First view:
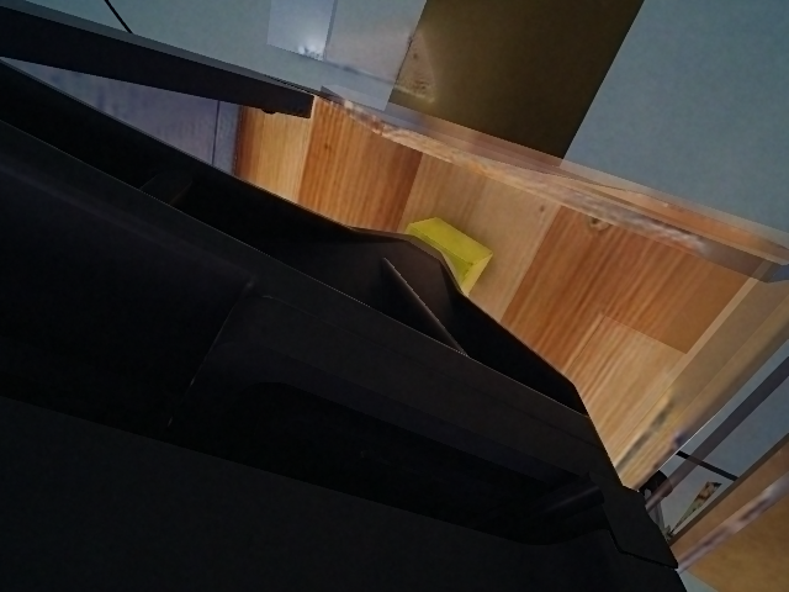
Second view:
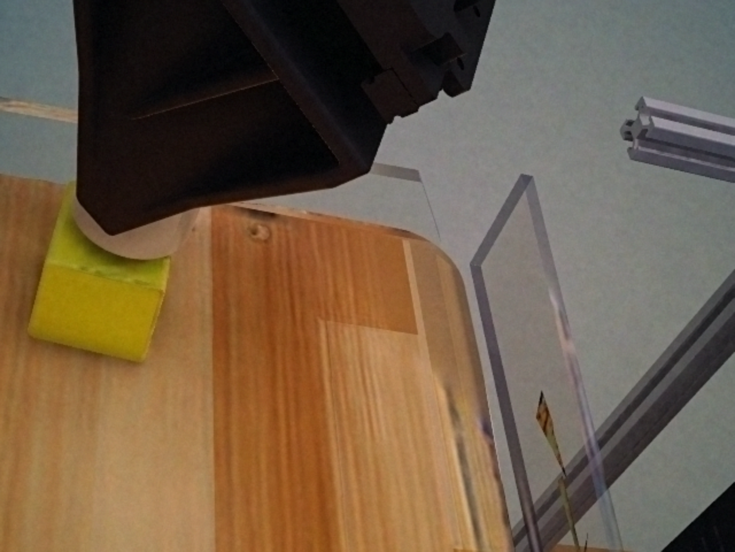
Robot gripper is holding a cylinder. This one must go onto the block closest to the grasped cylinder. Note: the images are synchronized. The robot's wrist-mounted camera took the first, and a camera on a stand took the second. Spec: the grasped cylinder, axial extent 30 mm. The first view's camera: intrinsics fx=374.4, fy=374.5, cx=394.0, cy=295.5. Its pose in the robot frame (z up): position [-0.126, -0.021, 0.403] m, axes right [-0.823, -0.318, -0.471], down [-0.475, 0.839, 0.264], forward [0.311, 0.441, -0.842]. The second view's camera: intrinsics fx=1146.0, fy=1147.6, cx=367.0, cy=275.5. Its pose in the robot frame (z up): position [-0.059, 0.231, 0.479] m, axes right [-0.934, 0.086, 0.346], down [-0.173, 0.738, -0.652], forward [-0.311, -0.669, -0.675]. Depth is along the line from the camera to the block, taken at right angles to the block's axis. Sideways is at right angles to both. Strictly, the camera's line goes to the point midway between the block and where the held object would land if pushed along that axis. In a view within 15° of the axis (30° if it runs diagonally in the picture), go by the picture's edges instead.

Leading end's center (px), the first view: x=420, y=282
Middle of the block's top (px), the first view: x=421, y=276
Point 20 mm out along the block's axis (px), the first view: x=396, y=289
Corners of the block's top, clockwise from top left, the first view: x=407, y=223, x=471, y=263, x=435, y=326, x=378, y=287
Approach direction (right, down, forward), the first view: [0.47, -0.26, 0.84]
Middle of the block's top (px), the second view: x=116, y=232
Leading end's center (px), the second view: x=131, y=216
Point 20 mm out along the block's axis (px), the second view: x=134, y=173
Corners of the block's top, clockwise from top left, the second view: x=69, y=177, x=179, y=205, x=166, y=289, x=47, y=261
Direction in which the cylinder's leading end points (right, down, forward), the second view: [-0.37, 0.65, 0.66]
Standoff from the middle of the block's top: 5.8 mm
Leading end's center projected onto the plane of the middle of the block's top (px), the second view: x=126, y=233
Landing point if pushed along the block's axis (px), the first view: x=427, y=278

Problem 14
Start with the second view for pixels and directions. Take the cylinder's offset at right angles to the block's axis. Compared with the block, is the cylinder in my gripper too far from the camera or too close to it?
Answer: It's too far from the camera.

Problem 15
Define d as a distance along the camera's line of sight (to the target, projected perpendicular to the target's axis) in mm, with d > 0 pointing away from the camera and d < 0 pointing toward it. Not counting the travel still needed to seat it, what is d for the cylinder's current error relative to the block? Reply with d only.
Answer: 0.7

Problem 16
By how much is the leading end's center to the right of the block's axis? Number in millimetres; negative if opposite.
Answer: 2.3

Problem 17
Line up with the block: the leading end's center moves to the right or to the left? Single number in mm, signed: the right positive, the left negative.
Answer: -2.3
